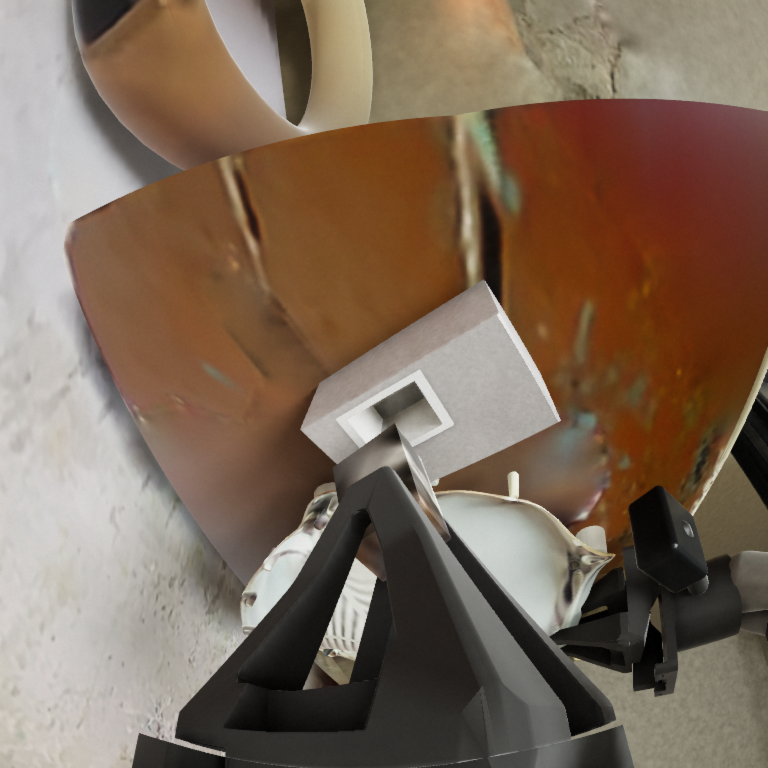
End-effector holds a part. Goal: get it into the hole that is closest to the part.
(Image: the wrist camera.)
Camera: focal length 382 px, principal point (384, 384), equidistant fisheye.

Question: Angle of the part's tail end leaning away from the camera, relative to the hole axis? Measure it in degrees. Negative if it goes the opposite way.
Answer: -11
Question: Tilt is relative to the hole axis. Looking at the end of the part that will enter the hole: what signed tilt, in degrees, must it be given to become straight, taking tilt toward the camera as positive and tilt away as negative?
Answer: 11°
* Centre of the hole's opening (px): (394, 422)
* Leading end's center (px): (377, 463)
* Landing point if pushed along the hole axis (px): (382, 432)
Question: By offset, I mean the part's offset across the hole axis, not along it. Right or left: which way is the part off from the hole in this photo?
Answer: It's off to the left.
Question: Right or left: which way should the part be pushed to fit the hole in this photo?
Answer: It should be pushed to the right.
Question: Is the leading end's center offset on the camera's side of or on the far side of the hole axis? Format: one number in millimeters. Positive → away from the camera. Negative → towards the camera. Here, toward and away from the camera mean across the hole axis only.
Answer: 5.4
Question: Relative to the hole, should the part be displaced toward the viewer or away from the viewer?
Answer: Toward the viewer
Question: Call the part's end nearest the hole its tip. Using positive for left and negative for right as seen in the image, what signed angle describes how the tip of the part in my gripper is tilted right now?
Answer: 11°
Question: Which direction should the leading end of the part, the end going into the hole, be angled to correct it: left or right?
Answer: right
